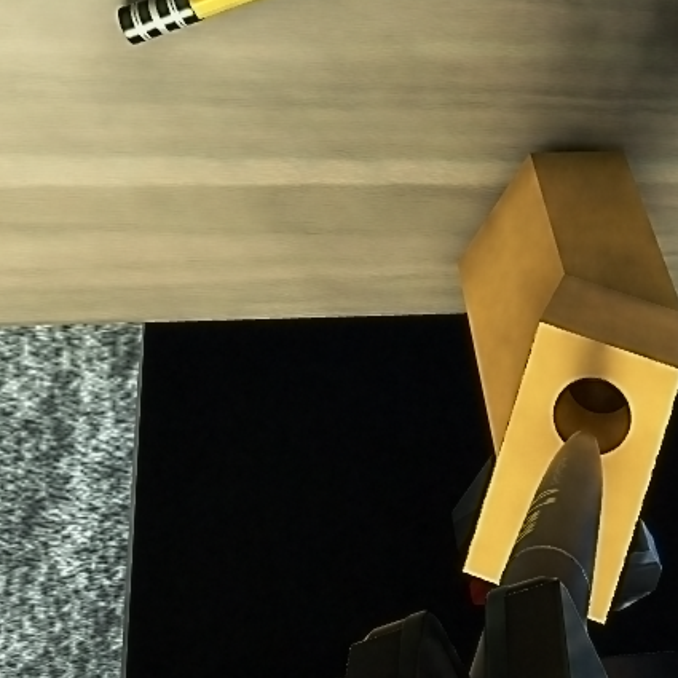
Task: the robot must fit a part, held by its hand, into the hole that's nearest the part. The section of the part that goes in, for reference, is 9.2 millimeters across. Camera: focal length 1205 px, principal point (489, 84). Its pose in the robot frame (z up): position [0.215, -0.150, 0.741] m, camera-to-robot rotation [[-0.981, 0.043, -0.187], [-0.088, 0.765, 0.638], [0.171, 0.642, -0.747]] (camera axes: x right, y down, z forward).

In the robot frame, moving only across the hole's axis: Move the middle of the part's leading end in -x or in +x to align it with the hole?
-x
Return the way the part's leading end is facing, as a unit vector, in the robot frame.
[-0.32, 0.66, -0.68]
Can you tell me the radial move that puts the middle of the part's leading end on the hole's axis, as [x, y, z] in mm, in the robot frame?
[-1.6, -3.9, -2.6]
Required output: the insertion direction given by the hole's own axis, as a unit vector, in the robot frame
[-0.34, 0.61, -0.72]
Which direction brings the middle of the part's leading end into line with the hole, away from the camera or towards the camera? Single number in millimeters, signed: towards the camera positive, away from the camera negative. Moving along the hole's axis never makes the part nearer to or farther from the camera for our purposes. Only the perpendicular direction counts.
5
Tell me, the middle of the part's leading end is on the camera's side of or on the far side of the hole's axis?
Far side
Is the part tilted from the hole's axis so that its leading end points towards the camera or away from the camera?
Away
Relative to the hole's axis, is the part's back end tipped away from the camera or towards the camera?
Towards
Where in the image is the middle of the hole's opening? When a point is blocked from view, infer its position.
(592, 416)
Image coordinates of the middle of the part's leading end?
(583, 445)
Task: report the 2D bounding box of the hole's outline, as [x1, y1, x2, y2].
[553, 377, 631, 455]
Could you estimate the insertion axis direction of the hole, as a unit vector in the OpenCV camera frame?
[0.15, -0.01, 0.99]
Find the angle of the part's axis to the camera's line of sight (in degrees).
14 deg
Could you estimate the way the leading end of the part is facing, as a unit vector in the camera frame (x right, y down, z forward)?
[0.14, 0.05, 0.99]
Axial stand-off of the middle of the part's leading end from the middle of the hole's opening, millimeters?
1 mm
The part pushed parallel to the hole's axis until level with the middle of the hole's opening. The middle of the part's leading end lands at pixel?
(583, 443)
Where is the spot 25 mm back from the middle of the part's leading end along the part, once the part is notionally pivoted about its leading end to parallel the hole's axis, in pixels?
(570, 495)
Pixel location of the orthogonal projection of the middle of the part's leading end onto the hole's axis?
(591, 418)
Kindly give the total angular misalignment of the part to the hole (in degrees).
4 deg
